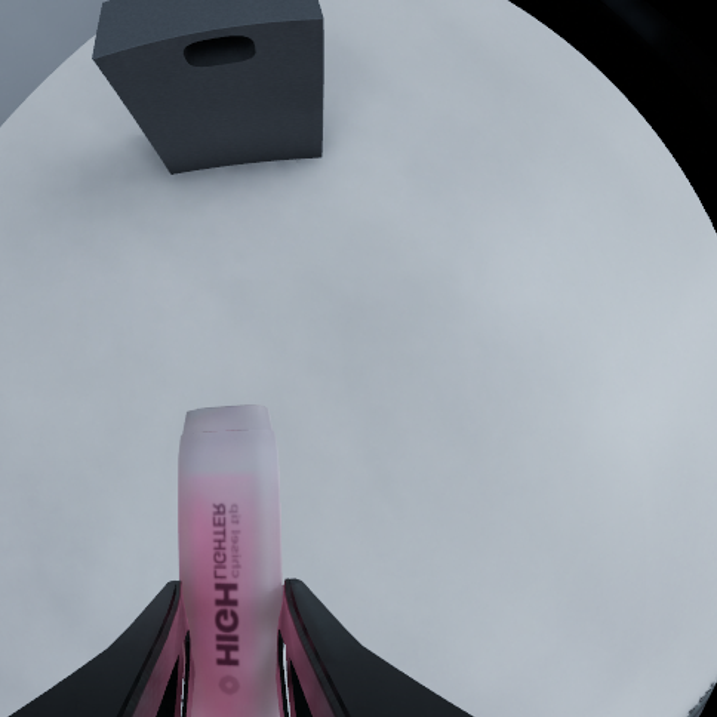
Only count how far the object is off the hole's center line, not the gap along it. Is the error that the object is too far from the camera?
No
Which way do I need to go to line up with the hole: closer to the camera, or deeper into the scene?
Deeper into the scene.
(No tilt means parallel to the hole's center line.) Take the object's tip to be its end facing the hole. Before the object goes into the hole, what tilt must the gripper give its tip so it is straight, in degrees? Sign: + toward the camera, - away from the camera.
+13°
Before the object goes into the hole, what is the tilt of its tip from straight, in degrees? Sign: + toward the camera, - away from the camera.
-13°
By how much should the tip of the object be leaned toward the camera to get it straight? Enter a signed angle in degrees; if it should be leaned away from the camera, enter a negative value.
13°
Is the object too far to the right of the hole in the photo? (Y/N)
N
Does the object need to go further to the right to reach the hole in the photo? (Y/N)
Y
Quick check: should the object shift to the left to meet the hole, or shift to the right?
It should shift to the right.
